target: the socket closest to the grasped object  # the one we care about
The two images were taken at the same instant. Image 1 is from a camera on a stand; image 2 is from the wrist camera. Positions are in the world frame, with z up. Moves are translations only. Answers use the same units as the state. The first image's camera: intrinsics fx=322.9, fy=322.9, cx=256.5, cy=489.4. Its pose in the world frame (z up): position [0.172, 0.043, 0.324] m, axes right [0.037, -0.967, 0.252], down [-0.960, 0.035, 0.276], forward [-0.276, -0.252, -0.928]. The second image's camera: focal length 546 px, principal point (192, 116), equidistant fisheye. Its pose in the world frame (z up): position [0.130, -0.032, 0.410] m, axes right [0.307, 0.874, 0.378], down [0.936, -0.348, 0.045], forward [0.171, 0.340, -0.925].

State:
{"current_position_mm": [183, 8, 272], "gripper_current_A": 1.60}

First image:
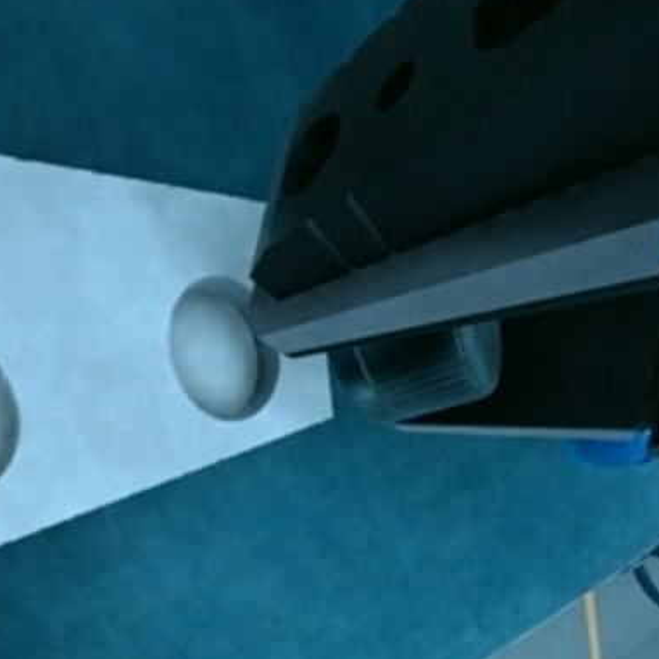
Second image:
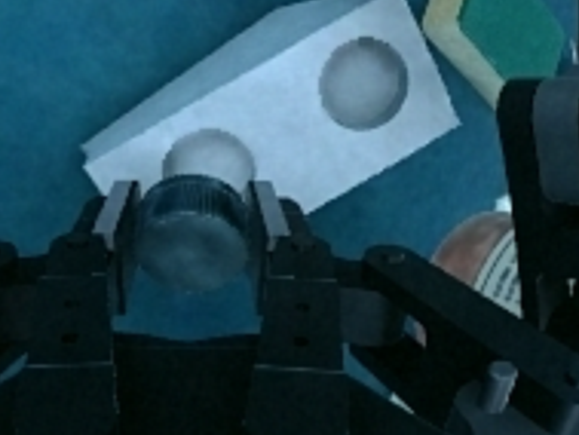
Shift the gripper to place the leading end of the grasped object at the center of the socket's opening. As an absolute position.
[182, 27, 244]

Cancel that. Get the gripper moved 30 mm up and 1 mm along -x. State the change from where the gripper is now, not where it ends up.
[-1, 0, 30]
